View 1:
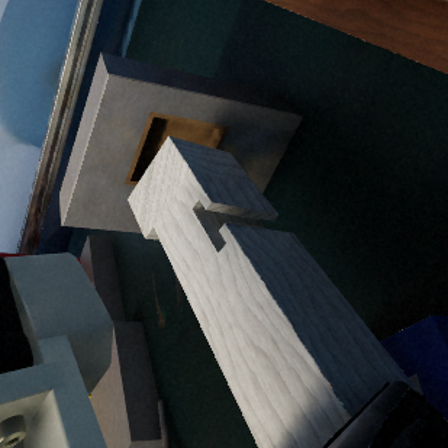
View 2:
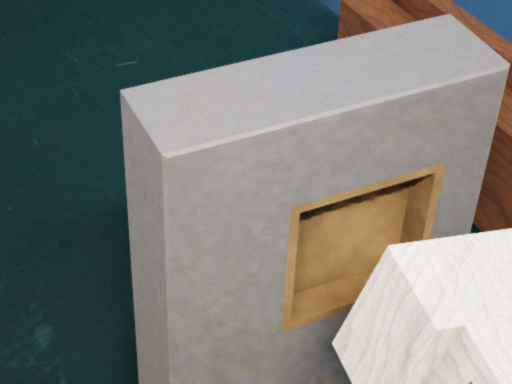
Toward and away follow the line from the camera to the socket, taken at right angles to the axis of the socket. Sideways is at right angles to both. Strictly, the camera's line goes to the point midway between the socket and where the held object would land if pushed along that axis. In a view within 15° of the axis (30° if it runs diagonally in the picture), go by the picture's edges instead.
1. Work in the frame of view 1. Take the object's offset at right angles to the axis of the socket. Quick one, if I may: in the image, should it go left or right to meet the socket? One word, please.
right
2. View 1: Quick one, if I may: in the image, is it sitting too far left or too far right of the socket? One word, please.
left
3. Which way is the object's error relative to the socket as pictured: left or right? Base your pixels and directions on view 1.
Left
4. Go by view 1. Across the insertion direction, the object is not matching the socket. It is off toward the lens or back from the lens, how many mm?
Toward the lens, 7.4 mm.
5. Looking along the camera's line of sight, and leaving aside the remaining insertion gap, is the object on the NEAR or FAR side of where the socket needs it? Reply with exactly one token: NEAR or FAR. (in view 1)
NEAR
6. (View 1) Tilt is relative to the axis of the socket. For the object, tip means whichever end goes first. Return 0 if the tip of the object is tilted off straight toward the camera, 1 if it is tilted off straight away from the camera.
0
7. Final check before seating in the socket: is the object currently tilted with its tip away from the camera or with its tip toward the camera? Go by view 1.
It is tilted with its tip 9° toward the camera.
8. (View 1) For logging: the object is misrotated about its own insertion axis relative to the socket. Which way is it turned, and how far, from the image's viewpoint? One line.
clockwise 11 degrees
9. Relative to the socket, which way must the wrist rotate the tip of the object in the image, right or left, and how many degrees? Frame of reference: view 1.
Right, 5 degrees
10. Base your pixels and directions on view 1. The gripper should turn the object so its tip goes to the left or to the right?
So the tip goes to the right.
